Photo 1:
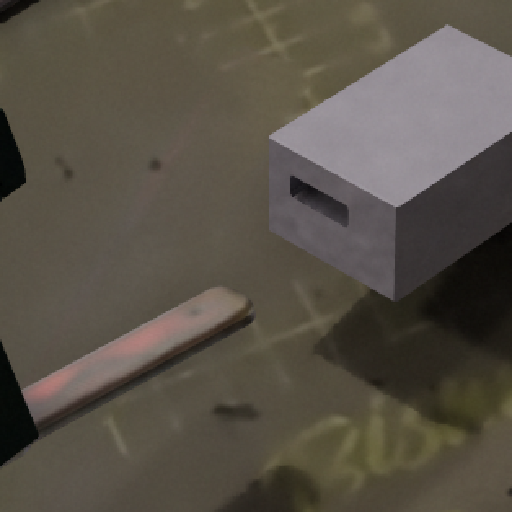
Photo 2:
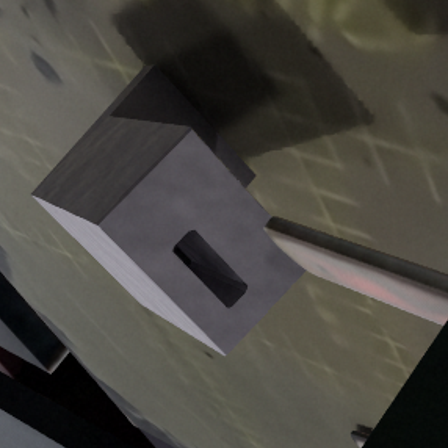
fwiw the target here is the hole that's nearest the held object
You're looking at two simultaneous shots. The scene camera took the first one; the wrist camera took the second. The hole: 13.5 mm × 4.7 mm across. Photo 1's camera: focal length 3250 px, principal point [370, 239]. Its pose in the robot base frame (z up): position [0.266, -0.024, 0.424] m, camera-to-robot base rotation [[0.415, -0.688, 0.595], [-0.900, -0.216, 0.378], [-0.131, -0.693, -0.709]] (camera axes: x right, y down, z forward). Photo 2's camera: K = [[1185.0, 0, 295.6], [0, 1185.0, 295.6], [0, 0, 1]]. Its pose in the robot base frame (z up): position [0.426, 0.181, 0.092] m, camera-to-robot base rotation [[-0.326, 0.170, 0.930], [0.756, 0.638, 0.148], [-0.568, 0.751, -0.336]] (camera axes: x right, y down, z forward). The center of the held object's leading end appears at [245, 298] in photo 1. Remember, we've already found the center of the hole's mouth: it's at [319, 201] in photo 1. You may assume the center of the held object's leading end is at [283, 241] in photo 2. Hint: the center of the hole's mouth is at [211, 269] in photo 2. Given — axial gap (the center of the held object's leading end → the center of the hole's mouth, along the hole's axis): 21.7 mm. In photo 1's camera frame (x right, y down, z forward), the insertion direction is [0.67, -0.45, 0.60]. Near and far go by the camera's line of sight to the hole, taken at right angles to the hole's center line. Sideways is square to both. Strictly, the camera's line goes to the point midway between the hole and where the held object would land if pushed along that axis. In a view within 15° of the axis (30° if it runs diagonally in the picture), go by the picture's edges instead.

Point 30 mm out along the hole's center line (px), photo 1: [196, 281]
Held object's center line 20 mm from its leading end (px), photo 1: [149, 350]
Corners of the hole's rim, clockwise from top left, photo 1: [290, 174], [348, 206], [348, 228], [290, 196]
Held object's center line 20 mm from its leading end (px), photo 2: [368, 272]
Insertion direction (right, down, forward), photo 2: [-0.40, -0.17, 0.90]
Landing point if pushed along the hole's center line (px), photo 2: [227, 222]
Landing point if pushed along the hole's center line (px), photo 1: [332, 240]
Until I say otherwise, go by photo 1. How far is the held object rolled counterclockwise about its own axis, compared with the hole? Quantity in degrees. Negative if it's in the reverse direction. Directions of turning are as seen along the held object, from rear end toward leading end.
5
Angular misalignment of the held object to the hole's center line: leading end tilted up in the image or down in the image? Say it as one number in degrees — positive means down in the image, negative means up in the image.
4
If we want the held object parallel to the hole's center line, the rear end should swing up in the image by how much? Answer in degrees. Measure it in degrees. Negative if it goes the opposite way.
-4
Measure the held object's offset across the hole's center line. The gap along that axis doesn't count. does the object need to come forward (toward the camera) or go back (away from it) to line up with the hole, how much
forward, 3 mm
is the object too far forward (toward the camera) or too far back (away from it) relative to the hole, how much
too far back, 3 mm
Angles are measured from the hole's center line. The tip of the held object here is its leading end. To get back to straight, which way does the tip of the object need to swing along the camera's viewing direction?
Away from the camera
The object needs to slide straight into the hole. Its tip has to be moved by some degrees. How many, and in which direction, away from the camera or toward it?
8 degrees, away from the camera.
